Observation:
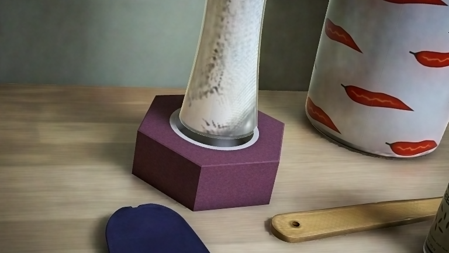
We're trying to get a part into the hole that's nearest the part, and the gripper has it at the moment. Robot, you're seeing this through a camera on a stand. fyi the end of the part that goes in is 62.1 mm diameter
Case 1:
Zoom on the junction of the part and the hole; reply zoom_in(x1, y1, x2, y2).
zoom_in(80, 0, 310, 230)
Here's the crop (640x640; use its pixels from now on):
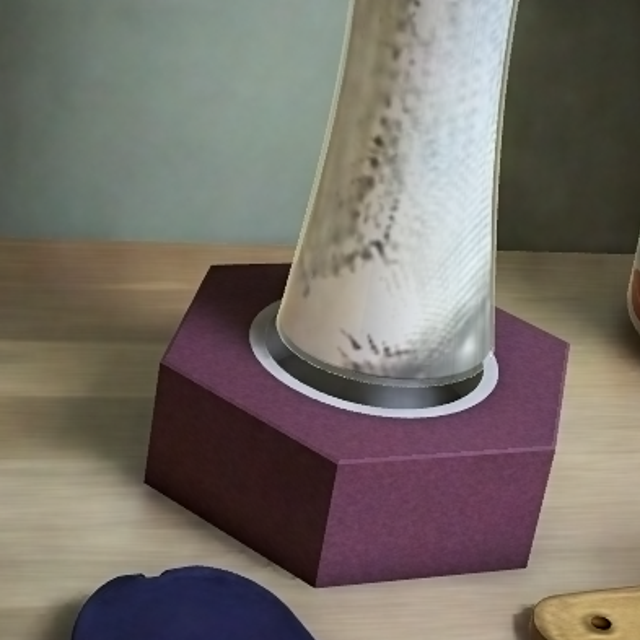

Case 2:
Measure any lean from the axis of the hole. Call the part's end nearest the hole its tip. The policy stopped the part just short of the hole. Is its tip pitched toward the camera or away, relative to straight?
Its tip is pitched toward the camera.

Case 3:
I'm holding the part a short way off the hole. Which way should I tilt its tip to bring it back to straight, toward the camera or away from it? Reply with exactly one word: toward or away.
away

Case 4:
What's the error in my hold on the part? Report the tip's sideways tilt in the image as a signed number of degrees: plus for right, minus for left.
2°

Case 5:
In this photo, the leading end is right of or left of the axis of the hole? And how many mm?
right, 2.2 mm

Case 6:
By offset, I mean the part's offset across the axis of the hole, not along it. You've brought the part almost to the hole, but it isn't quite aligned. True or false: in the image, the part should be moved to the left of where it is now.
True

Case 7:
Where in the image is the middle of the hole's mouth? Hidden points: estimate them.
[374, 350]

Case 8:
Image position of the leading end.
[384, 338]

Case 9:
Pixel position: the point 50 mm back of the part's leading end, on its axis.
[409, 172]

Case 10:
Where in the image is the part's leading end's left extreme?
[275, 321]

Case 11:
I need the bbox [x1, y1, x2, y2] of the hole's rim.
[264, 297, 482, 409]

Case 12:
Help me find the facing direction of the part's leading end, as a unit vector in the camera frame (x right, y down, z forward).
[-0.13, 0.89, 0.43]

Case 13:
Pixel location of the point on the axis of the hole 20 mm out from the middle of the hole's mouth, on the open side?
[386, 288]

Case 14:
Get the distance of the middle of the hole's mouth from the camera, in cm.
56.8 cm

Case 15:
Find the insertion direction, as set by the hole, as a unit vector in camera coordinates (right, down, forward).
[-0.17, 0.86, 0.47]

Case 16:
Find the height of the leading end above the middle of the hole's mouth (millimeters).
3.9 mm

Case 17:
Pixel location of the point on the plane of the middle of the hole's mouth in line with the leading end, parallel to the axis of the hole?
[382, 350]

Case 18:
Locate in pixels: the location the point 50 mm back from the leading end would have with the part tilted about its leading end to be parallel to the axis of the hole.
[416, 176]
